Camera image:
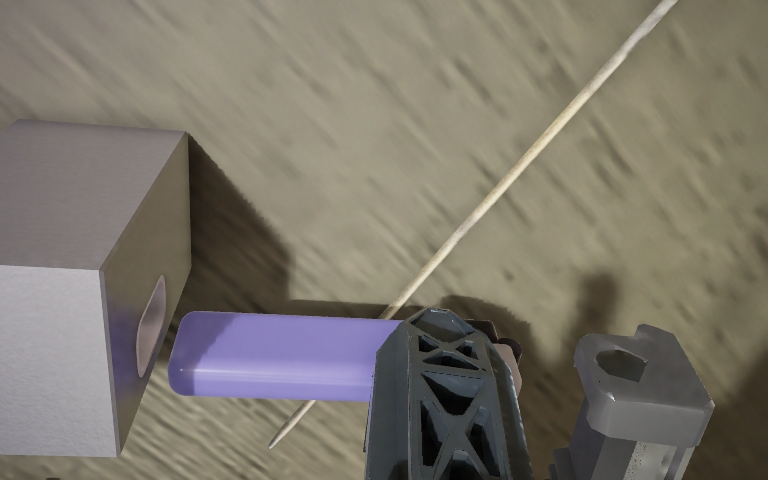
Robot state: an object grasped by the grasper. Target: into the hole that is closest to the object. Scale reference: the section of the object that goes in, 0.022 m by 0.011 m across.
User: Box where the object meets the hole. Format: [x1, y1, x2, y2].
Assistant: [10, 70, 420, 480]
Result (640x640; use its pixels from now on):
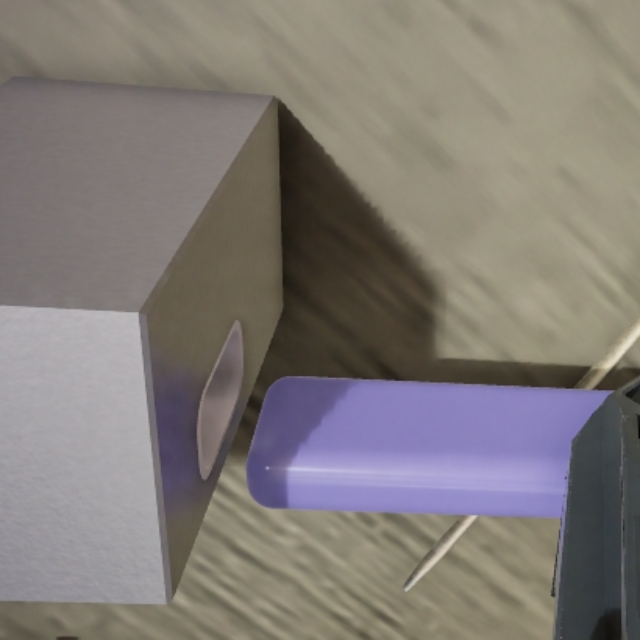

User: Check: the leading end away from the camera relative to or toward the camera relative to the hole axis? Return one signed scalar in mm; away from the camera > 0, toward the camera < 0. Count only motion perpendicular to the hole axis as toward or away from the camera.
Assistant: 13.0

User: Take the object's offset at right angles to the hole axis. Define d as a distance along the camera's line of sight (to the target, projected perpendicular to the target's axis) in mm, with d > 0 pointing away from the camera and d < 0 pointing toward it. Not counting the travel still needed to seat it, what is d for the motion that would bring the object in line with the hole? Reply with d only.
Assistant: -13.0

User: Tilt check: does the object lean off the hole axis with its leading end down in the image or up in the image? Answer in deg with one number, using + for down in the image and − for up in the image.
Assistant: 0

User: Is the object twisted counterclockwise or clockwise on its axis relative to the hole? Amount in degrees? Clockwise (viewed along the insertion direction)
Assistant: counterclockwise, 7°

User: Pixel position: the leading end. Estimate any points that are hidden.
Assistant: [256, 438]

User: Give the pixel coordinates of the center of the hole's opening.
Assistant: [222, 396]

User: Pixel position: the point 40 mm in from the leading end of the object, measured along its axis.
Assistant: [522, 449]

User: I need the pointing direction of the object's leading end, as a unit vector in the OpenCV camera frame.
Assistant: [-0.99, -0.06, -0.11]

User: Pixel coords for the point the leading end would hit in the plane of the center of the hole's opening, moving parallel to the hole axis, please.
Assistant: [237, 438]
